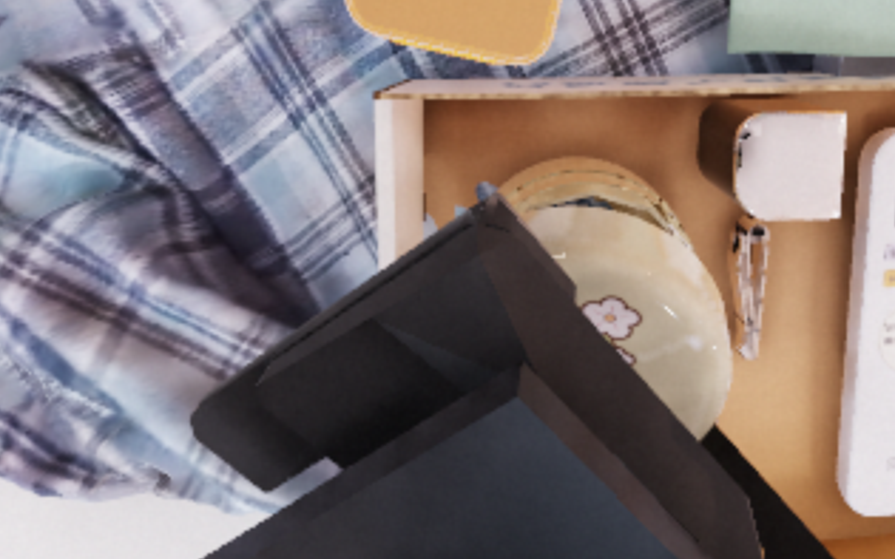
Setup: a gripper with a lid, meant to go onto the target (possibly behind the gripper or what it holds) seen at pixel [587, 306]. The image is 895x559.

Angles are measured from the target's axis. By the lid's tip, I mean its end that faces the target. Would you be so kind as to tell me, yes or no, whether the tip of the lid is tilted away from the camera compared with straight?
No
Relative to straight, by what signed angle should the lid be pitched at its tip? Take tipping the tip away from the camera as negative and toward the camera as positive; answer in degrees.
-12°
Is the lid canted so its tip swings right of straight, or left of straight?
Right
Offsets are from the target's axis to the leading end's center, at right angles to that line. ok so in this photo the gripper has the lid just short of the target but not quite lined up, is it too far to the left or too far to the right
too far to the left
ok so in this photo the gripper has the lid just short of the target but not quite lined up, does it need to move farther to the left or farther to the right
farther to the right
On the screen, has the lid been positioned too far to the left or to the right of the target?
It has been positioned too far to the left.
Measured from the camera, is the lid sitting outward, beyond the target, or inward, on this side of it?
Inward
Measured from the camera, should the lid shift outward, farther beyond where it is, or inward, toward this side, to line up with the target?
Outward
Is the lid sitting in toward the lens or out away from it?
in
